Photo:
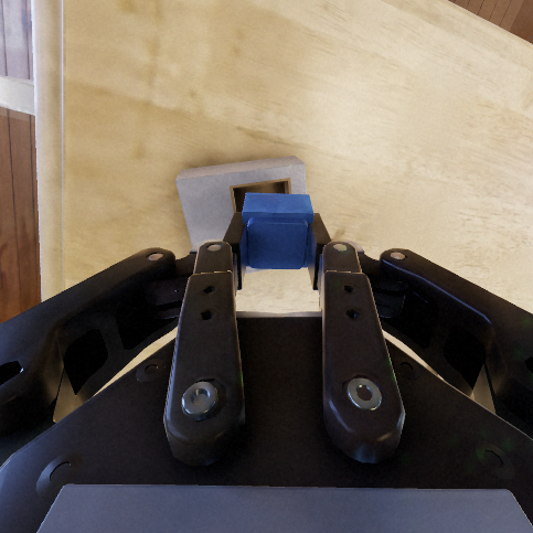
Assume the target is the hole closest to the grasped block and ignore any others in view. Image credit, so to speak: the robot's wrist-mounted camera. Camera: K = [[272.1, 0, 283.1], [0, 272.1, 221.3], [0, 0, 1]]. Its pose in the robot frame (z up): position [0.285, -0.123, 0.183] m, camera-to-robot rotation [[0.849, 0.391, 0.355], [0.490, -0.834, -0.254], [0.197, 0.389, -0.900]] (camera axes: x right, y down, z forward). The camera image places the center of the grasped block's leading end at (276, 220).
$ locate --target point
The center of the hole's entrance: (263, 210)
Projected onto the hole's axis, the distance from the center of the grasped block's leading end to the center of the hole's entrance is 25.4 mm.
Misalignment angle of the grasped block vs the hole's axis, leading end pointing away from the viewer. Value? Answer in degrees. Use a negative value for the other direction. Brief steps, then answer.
Leading end at (276, 220)
20 mm back along its center line: (277, 242)
If it were straight, that would be at (284, 237)
The difference has a component of 3.1 px away from the viewer
At about 1.88 px/mm, that's 3.1 / 1.88 = 1.6 mm
Its rear end leans asin(1.6 / 20) = 5° that way, so its leading end points toward the viewer
=> -5
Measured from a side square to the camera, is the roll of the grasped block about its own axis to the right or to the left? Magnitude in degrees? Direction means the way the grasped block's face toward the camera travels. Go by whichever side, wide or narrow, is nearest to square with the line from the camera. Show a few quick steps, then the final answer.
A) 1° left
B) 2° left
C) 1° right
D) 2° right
Across its leading end, its midline runs from (246, 219) to (306, 221)
Square to the camera, that would run from (246, 220) to (306, 220)
So it's rolled about 2° to the right
=> D
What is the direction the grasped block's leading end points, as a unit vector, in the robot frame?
[0.07, 0.21, -0.97]
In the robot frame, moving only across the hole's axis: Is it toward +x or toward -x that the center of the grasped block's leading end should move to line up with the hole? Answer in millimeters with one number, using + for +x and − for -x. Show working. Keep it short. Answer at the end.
Move to the right ≈ -4.7 mm, along [0.65, 0.76, 0.00]
Move away from the viewer ≈ 2.1 mm, along [0.76, -0.65, 0.00]
x: -4.7 × 0.65 + 2.1 × 0.76 = -1.5 mm
=> -1.5
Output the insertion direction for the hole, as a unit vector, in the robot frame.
[0.00, 0.00, -1.00]
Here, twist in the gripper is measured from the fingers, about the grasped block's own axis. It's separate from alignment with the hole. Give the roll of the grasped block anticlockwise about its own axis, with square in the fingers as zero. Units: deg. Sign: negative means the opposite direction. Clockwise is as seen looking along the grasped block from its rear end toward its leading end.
-2
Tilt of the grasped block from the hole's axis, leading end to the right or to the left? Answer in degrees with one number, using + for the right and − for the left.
12
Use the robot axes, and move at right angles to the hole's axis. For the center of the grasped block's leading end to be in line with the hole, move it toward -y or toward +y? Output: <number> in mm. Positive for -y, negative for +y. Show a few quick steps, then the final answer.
Move to the right ≈ -4.7 mm, along [0.65, 0.76, 0.00]
Move away from the viewer ≈ 2.1 mm, along [0.76, -0.65, 0.00]
y: -4.7 × 0.76 + 2.1 × -0.65 = -4.9 mm
=> 4.9
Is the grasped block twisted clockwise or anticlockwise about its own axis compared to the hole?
Clockwise
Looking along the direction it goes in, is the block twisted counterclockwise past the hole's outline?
No.
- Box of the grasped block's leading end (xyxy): [246, 192, 309, 245]
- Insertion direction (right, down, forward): [-0.20, -0.39, 0.90]
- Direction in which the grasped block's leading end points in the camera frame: [-0.02, -0.53, 0.85]
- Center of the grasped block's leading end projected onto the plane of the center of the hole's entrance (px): (269, 204)
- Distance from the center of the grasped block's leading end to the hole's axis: 5.2 mm
